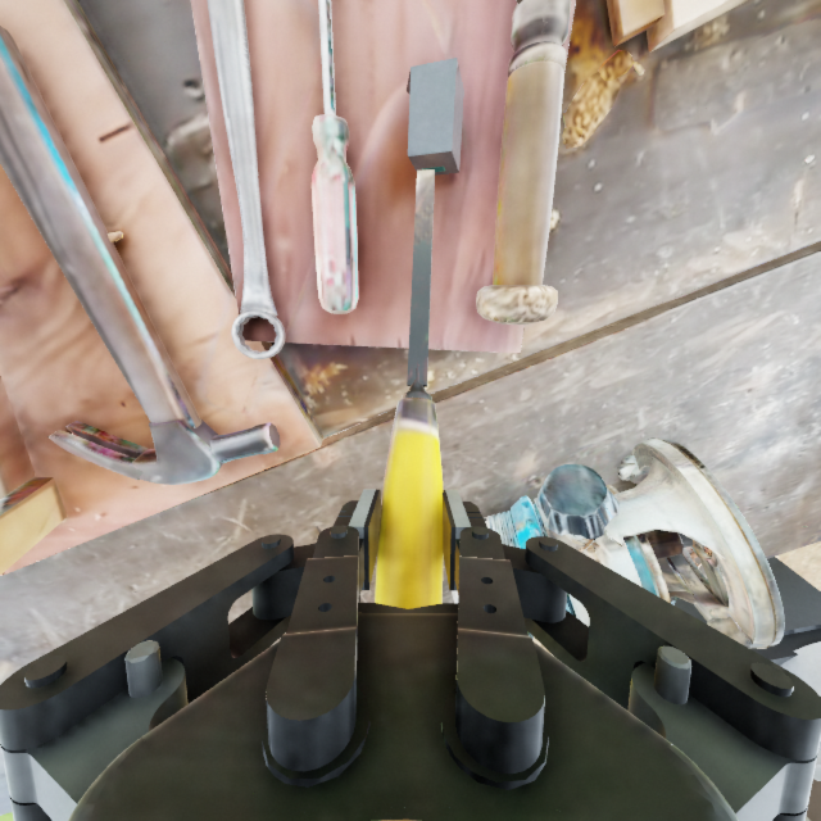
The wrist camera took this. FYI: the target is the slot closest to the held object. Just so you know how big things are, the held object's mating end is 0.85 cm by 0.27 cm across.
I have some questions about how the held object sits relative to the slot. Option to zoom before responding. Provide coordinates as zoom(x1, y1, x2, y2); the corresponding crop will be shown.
zoom(370, 140, 500, 270)
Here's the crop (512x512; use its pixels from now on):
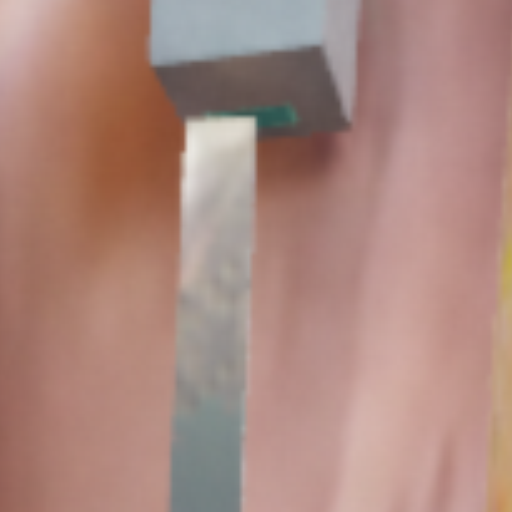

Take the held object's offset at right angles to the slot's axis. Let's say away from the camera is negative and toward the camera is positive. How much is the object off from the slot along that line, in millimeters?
+7.9 mm

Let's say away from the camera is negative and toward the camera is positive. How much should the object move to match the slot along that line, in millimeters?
-7.9 mm

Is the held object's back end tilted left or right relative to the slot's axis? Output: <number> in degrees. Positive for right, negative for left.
0.4

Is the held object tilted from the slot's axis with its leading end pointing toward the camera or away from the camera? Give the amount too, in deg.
18.9° away

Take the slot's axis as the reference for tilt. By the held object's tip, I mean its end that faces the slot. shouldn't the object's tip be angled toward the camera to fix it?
yes

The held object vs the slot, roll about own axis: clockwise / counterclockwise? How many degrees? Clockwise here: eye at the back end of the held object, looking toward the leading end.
Can't tell exactly from this view: probably between 30.0° clockwise and 5.0° counterclockwise. A closer look or another angle would help.

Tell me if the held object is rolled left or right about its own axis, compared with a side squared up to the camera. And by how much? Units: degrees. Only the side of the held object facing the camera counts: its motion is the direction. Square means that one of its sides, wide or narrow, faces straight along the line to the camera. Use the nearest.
Hard to tell from this view: probably between 19.0° left and 16.0° right. A closer look or another angle would help.
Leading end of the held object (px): [221, 121]
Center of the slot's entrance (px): [252, 118]
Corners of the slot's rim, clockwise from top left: [211, 114], [286, 106], [292, 122], [219, 130]
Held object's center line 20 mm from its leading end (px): [215, 263]
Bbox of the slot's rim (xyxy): [211, 106, 292, 130]
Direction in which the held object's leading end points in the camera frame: [0.04, -0.98, 0.18]
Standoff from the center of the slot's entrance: 4.1 mm
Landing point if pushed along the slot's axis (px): [223, 84]
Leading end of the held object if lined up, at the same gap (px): [250, 153]
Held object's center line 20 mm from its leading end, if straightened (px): [213, 294]
